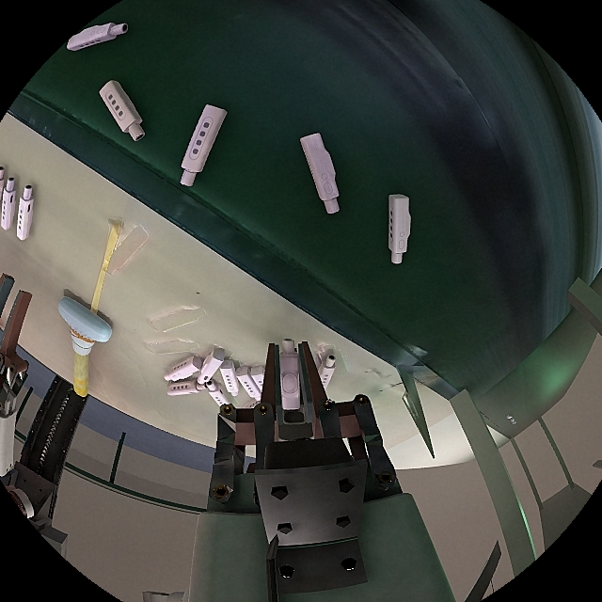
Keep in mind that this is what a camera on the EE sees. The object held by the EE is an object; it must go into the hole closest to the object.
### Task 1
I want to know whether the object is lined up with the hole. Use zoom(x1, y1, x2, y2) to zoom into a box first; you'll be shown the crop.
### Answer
zoom(240, 340, 350, 450)
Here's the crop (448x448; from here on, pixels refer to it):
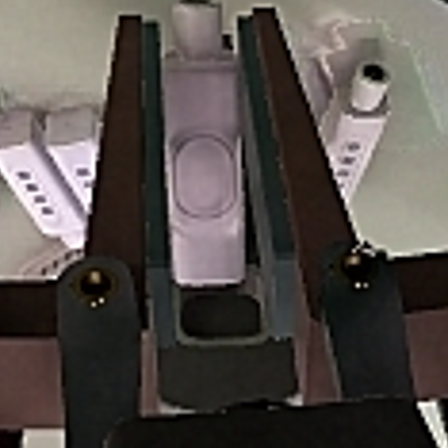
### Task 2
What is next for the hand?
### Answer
Tilt the object's rear end 29° to the near side, pivoting on its leading end. Move the object 2.3 mm right and 5.6 mm to the near side. Then guide it straight in.
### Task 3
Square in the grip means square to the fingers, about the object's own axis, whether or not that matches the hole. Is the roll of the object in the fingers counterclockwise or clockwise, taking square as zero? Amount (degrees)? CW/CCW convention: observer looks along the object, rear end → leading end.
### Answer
3° clockwise
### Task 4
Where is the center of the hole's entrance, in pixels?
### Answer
(221, 304)
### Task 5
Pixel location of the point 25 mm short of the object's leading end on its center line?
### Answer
(204, 159)
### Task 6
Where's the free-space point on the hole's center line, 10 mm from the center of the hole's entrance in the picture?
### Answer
(221, 281)
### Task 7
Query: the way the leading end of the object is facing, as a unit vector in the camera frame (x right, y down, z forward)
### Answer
[0.03, 0.99, 0.12]
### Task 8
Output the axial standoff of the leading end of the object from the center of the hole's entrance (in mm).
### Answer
4.7
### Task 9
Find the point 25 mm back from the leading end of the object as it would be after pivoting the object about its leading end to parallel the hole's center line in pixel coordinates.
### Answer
(208, 203)
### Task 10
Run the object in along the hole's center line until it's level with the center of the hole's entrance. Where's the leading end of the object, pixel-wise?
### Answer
(210, 281)
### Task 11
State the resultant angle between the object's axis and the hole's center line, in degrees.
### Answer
29
